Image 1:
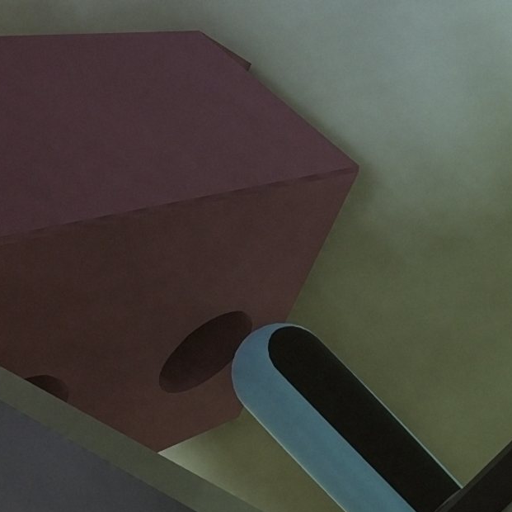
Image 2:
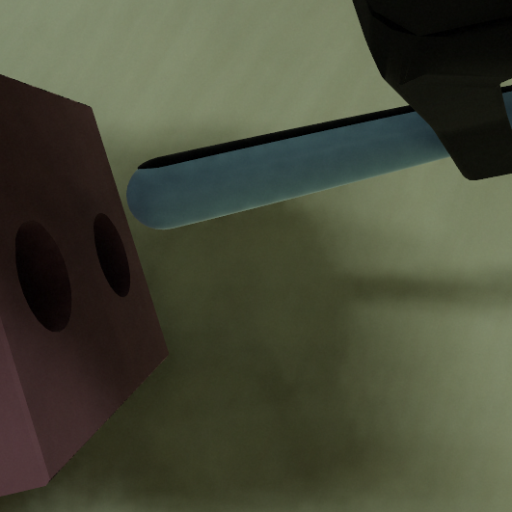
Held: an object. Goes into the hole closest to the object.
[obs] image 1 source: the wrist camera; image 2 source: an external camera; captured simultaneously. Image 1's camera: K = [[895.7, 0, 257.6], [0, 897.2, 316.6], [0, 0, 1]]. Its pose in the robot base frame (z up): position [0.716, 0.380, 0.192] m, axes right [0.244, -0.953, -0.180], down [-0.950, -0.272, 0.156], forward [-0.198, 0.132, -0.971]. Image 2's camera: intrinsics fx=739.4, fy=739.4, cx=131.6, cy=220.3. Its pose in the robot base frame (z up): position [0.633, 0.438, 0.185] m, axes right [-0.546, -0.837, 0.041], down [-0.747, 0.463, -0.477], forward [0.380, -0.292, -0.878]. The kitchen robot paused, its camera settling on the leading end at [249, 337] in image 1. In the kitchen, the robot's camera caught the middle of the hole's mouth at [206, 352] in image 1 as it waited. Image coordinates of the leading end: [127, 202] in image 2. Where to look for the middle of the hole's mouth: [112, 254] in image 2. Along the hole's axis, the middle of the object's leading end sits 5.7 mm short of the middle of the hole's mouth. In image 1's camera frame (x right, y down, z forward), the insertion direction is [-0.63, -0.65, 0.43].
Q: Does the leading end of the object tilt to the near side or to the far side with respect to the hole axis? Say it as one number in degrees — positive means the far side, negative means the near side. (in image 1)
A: -8

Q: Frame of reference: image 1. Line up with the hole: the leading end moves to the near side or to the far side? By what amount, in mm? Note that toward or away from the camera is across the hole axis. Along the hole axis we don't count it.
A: Far side, 6 mm

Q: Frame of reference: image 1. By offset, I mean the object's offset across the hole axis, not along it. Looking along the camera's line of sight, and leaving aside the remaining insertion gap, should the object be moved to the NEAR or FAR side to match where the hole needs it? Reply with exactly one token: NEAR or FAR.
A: FAR

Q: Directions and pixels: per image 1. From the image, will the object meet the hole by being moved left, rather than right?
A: Yes
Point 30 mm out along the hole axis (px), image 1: [340, 498]
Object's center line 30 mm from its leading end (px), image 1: [397, 495]
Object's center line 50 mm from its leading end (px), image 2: [408, 142]
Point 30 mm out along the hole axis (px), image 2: [270, 205]
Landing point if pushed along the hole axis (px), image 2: [99, 211]
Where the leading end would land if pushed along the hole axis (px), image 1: [224, 312]
